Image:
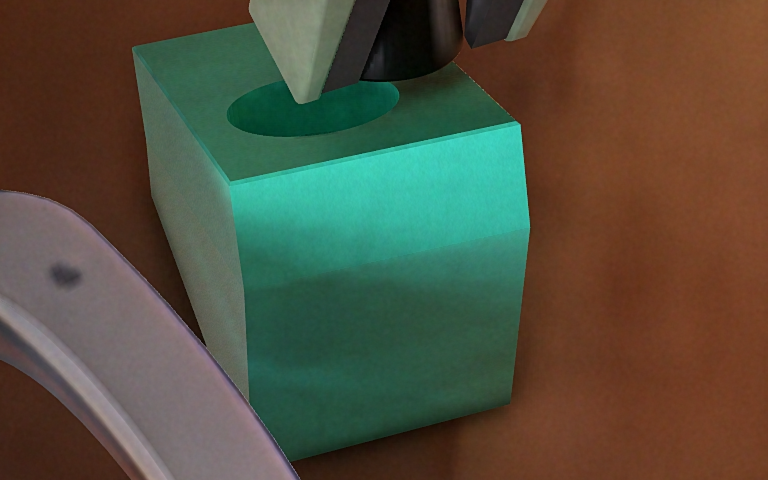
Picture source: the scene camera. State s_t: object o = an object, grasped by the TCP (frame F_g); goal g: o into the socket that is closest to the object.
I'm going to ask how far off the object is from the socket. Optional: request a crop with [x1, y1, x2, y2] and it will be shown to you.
[220, 0, 690, 470]
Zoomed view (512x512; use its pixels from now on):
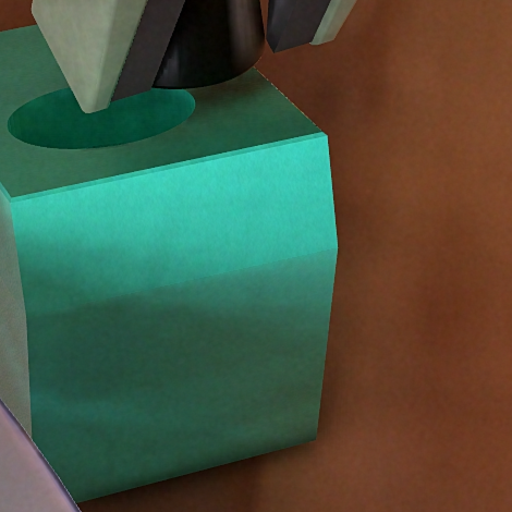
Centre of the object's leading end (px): (181, 49)
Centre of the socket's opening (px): (101, 113)
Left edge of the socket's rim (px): (6, 125)
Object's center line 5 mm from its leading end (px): (180, 23)
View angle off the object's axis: 62°
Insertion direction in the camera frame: [0.11, 0.91, 0.40]
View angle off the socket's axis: 70°
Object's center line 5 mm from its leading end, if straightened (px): (178, 21)
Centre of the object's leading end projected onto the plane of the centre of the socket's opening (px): (185, 88)

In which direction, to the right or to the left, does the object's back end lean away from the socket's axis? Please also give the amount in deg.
Right, 3°

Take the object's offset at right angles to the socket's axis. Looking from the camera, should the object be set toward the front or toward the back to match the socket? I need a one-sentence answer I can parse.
It should be set toward the front.

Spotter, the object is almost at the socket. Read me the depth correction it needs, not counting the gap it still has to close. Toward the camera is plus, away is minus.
+7.3 mm

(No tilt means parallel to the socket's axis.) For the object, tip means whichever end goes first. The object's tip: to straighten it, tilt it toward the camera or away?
Toward, by 9°.

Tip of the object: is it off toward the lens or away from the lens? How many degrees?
Away from the lens, 9°
